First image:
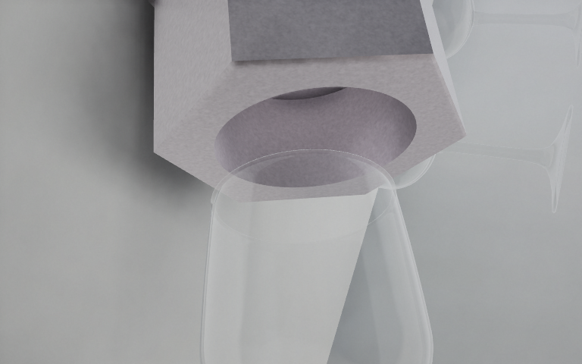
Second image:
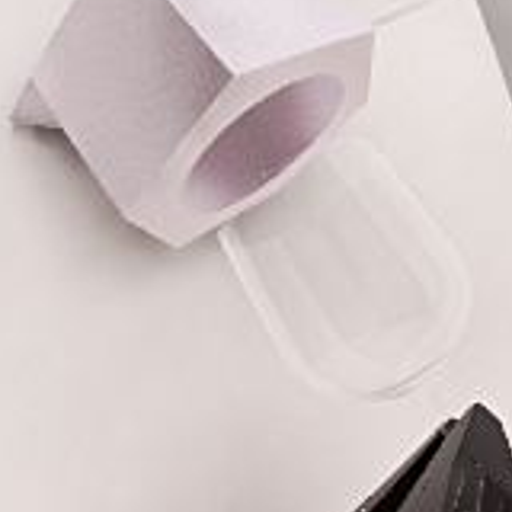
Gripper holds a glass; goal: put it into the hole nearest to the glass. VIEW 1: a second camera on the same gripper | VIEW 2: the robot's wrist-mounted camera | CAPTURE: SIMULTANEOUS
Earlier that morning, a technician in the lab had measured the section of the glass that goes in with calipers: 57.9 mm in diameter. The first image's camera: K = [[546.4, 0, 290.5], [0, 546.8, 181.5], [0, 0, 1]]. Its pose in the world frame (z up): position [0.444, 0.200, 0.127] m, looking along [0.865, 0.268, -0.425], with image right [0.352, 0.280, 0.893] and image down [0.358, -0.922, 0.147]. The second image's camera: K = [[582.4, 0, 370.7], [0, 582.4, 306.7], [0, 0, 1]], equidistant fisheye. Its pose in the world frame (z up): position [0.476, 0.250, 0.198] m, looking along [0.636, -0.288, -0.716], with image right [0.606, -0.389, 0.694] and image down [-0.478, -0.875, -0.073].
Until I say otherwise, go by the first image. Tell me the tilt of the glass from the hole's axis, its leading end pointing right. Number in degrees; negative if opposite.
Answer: 2
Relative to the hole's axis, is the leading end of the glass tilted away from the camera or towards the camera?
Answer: away
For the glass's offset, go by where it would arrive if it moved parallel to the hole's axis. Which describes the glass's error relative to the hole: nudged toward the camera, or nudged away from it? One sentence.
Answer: It's nudged away from the camera.
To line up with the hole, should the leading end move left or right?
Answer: right
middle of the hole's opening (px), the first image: (315, 145)
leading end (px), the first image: (303, 202)
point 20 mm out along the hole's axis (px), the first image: (323, 208)
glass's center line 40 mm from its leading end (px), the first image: (313, 336)
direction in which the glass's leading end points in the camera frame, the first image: [-0.05, -0.84, 0.54]
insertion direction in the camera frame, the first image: [-0.10, -0.90, 0.42]
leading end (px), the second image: (297, 193)
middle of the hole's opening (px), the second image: (264, 148)
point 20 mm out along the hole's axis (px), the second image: (306, 199)
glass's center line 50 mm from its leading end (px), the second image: (389, 334)
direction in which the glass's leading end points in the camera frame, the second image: [-0.54, -0.83, 0.12]
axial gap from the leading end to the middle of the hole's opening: 14.5 mm
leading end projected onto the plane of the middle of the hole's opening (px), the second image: (268, 157)
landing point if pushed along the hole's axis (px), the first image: (298, 158)
